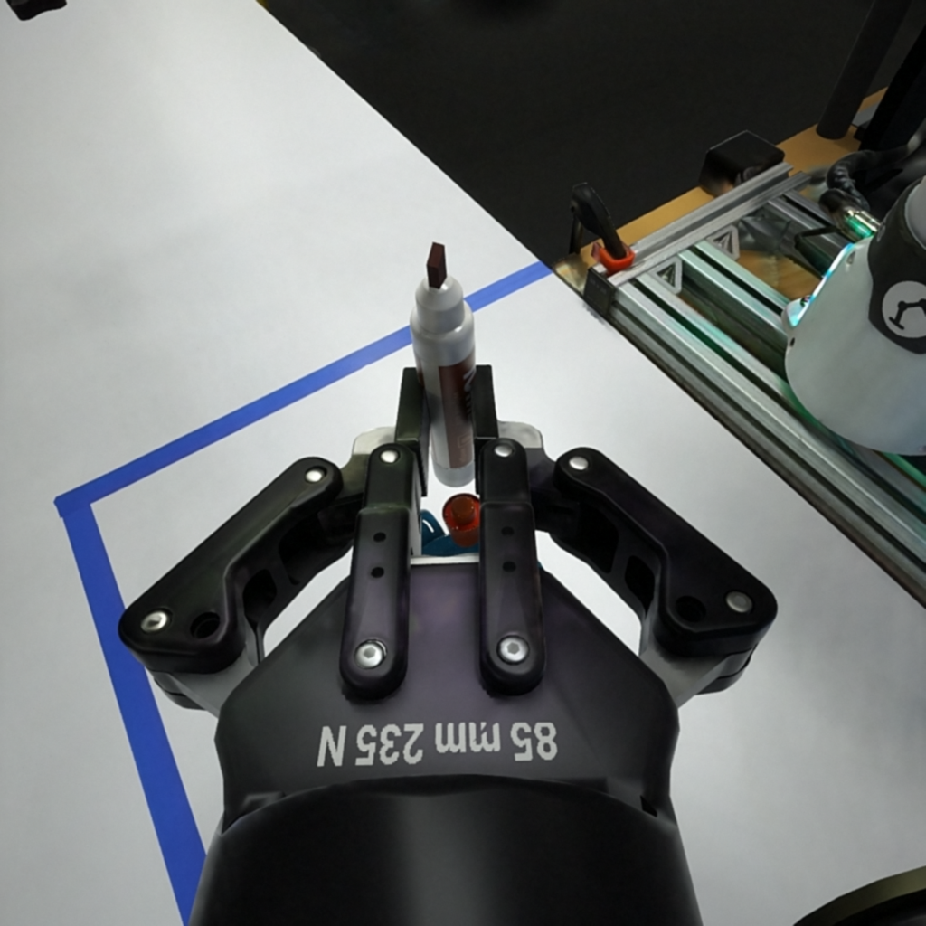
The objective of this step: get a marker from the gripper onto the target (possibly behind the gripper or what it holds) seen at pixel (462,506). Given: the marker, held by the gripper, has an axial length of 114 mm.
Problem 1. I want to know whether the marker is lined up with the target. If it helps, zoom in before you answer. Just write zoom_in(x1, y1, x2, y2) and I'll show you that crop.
zoom_in(390, 400, 540, 550)
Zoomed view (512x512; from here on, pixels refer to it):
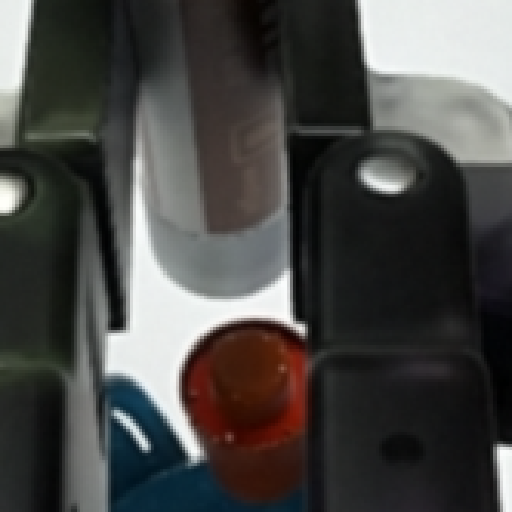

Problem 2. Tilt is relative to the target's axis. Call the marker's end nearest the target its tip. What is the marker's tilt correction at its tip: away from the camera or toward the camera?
The tip needs 4.8° toward the camera.

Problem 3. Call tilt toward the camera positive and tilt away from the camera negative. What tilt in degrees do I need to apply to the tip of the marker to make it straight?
+4.8°

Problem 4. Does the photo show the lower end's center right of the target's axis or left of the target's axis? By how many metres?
left, 0.0009 m

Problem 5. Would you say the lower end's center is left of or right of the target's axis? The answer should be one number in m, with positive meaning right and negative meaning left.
-0.0009

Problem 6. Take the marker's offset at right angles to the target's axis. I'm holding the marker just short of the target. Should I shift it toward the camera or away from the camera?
I should shift it toward the camera.
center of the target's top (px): (249, 362)
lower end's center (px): (225, 231)
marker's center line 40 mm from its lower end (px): (208, 57)
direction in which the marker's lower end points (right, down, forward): [0.03, 0.44, 0.90]
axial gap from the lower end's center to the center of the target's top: 0.0187 m
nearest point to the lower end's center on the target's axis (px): (240, 290)
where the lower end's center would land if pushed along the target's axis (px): (235, 307)
